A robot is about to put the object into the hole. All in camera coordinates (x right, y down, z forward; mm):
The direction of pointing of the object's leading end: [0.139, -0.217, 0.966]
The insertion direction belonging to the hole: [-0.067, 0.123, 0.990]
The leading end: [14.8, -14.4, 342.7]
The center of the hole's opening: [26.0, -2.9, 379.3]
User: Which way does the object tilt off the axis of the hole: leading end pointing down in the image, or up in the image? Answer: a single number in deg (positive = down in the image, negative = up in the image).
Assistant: -20
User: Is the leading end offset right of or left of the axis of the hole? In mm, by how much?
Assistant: left, 13.7 mm
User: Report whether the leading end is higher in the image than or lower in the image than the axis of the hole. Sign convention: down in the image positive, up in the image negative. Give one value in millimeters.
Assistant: -6.8
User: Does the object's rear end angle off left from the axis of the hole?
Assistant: yes
